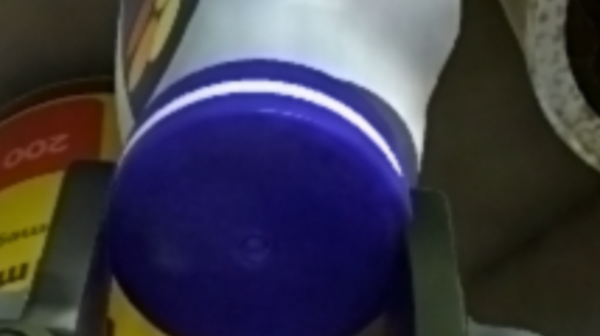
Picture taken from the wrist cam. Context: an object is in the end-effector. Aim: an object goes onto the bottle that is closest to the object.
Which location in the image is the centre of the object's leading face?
(264, 185)

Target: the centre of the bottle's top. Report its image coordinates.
(305, 176)

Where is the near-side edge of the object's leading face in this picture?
(249, 57)

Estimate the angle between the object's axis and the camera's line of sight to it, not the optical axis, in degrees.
32

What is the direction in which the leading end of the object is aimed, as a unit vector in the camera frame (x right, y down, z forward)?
[-0.01, -0.46, 0.89]

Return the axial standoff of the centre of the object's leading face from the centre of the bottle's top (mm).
4.3

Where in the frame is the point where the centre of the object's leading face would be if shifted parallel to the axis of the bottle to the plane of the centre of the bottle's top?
(263, 168)

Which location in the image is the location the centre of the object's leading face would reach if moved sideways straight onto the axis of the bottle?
(308, 192)

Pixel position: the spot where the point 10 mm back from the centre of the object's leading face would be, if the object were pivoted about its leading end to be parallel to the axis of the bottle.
(268, 226)

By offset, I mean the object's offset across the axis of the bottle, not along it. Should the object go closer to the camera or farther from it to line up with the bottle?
Farther

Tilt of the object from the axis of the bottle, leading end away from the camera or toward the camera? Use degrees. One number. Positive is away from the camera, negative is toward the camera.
2

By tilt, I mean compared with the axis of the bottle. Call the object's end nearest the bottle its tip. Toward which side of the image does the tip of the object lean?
Right
